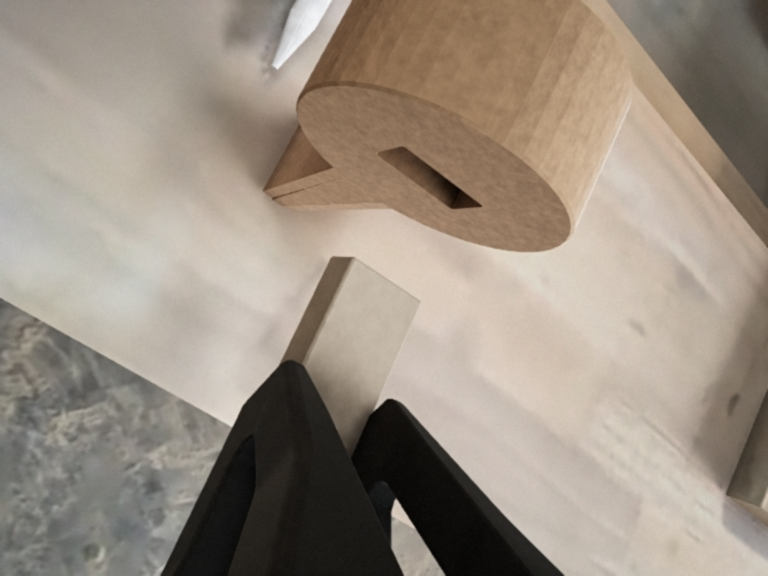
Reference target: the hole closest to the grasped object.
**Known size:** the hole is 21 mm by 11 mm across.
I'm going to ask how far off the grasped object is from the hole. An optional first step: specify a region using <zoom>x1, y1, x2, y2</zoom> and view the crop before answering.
<zoom>270, 50, 630, 410</zoom>
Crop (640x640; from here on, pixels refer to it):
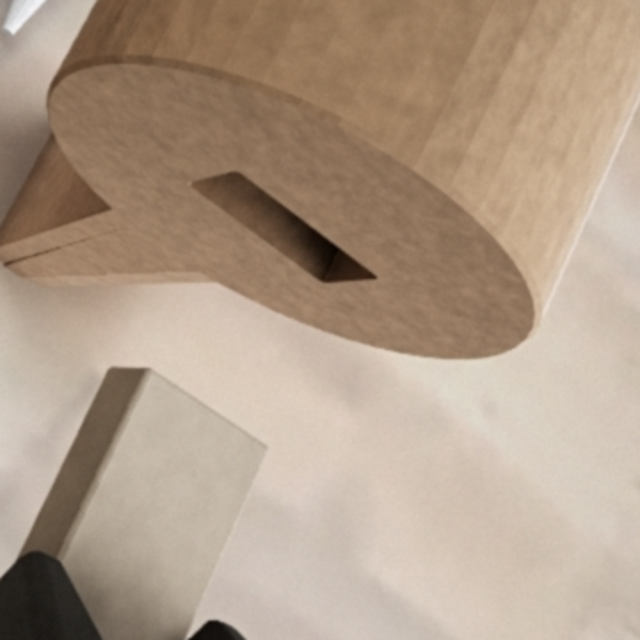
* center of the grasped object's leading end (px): (191, 406)
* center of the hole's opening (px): (282, 230)
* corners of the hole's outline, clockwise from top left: (186, 183), (237, 170), (380, 278), (322, 283)
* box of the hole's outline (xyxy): [186, 170, 380, 283]
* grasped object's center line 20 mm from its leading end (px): (111, 579)
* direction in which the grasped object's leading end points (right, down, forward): [0.40, -0.89, 0.23]
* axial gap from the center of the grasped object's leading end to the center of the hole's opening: 22 mm
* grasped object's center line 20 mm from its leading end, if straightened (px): (106, 577)
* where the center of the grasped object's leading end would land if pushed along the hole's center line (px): (279, 230)

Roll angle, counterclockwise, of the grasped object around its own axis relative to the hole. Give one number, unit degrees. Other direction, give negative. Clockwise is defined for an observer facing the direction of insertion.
-6

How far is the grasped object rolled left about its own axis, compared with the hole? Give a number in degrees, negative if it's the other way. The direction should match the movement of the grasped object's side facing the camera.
-6

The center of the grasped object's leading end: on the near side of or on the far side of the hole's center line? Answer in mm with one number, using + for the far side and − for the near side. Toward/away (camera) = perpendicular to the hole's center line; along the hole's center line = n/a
0

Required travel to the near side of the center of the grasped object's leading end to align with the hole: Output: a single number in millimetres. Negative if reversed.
0

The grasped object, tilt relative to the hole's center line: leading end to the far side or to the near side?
far side

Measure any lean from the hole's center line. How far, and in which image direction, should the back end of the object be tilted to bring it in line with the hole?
2° to the left

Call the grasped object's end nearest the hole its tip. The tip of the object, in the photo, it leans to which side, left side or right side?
left
